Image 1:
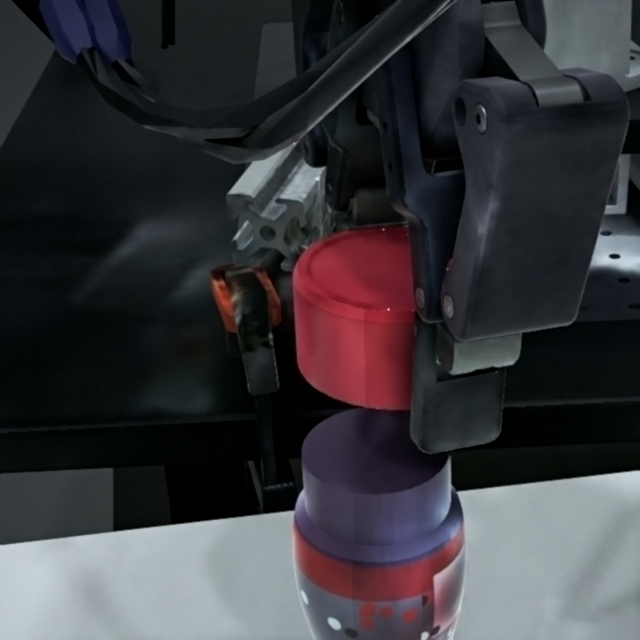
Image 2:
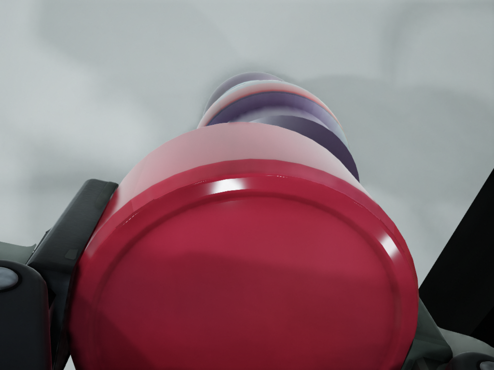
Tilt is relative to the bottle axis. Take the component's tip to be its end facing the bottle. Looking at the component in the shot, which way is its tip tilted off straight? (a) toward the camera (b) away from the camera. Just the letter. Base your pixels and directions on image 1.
a

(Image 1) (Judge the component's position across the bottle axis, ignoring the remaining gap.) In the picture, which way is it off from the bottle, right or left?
right

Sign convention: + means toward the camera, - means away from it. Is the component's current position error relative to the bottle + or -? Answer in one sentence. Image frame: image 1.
The error is +.

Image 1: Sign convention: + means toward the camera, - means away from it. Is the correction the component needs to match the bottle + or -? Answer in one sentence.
The correction is -.
